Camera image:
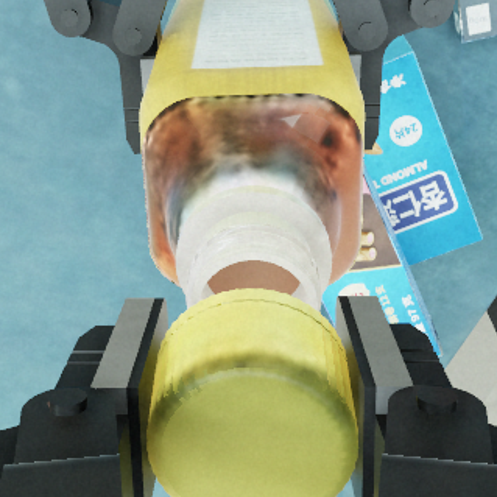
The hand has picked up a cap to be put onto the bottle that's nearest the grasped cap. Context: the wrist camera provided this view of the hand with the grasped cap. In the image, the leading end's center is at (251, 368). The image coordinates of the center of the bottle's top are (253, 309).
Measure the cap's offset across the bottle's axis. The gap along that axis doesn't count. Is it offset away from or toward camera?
Toward
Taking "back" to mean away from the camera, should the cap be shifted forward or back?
back
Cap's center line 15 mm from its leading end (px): (251, 426)
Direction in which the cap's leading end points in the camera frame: [0.04, -0.42, 0.90]
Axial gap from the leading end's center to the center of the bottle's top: 28.8 mm
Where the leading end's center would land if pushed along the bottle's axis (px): (251, 282)
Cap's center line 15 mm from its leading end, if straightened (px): (251, 426)
